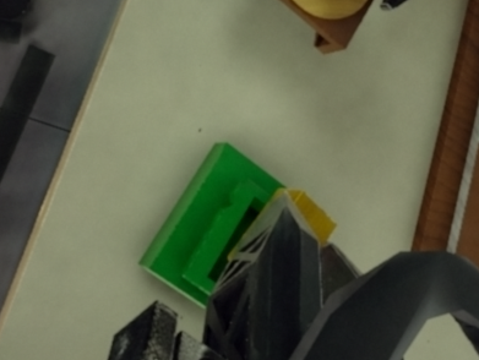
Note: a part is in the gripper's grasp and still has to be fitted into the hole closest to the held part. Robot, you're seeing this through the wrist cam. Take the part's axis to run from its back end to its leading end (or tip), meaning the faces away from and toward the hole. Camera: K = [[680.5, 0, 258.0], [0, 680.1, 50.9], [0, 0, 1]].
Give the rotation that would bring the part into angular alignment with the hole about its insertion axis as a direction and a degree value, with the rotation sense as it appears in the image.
anticlockwise 8 deg
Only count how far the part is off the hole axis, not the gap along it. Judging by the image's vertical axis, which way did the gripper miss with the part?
Up
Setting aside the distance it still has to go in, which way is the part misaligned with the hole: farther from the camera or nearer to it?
Farther
